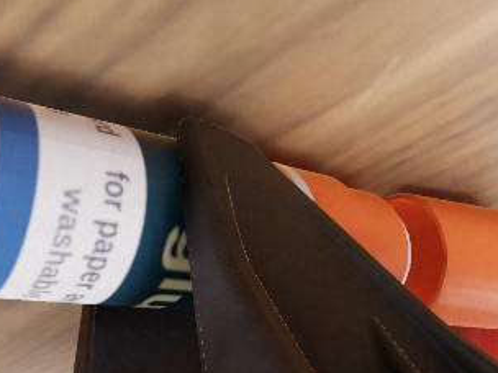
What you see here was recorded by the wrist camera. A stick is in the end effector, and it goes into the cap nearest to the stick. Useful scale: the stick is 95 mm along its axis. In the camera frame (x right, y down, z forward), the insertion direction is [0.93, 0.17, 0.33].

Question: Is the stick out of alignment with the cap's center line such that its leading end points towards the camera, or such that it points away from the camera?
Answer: Away
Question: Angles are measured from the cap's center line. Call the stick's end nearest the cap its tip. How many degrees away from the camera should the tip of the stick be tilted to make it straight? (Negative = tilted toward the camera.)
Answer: -11°
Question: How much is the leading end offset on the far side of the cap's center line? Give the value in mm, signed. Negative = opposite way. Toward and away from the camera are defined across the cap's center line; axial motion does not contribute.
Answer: -3
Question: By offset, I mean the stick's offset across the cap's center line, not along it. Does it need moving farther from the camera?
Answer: Yes.
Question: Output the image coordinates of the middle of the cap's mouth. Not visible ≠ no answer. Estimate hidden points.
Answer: [397, 255]
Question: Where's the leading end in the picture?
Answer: [367, 252]
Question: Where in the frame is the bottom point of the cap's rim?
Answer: [393, 314]
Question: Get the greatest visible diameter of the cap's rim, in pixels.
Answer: 116
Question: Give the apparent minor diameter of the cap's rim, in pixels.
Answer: 84
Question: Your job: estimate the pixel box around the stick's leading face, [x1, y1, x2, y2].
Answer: [326, 200, 414, 307]
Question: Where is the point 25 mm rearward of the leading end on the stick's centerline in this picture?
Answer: [272, 238]
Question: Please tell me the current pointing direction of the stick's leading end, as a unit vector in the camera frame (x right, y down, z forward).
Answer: [0.84, 0.21, 0.50]
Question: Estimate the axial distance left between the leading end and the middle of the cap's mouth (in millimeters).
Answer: 10
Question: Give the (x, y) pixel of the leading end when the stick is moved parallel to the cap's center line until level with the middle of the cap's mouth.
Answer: [407, 258]
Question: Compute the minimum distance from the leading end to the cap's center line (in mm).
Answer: 3
